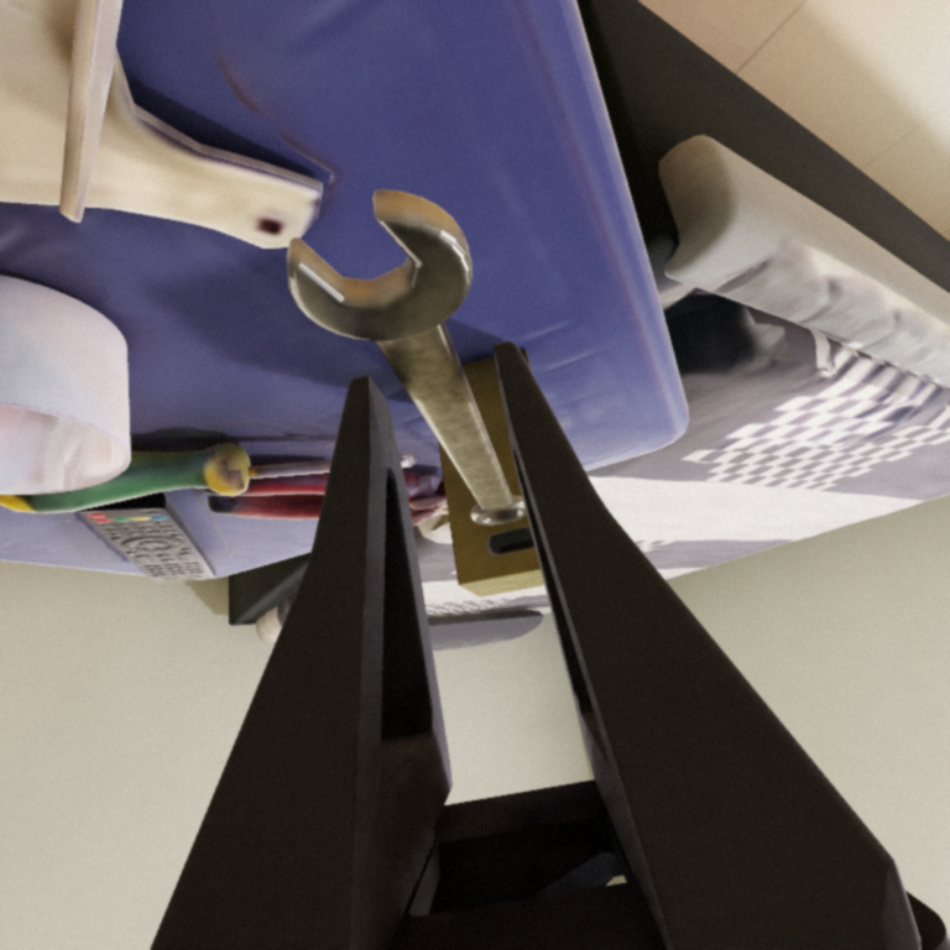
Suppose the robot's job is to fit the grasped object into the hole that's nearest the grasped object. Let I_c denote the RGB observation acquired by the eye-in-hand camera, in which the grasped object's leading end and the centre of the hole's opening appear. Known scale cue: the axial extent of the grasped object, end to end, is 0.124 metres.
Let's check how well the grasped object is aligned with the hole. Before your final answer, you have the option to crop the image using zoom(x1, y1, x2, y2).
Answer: zoom(440, 440, 580, 580)
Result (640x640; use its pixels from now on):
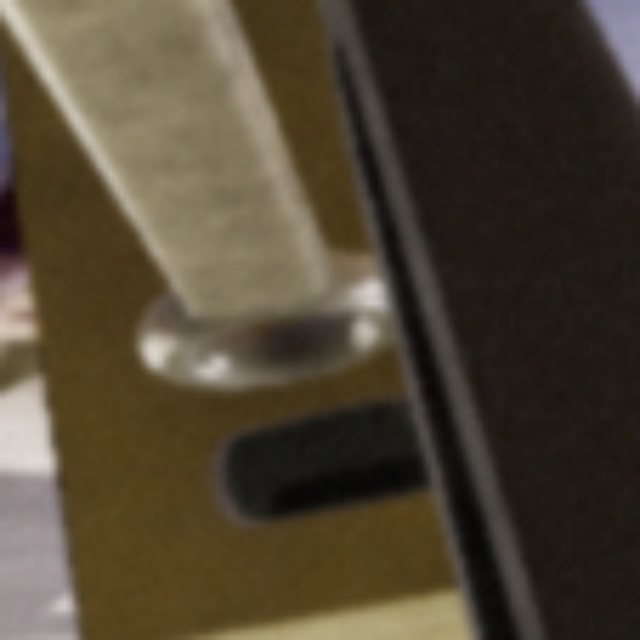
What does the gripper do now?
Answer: It's lined up and straight, so slide it straight in.
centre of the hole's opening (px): (357, 453)
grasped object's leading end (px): (296, 359)
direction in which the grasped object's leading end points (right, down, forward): [0.18, 0.34, 0.92]
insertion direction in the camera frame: [0.20, 0.31, 0.93]
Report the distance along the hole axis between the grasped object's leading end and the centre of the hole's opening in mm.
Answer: Unclear from nearly end-on: probably 30 to 51 mm. A look from the side would settle it.
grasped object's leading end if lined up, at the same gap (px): (294, 357)
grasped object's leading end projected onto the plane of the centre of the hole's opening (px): (358, 455)
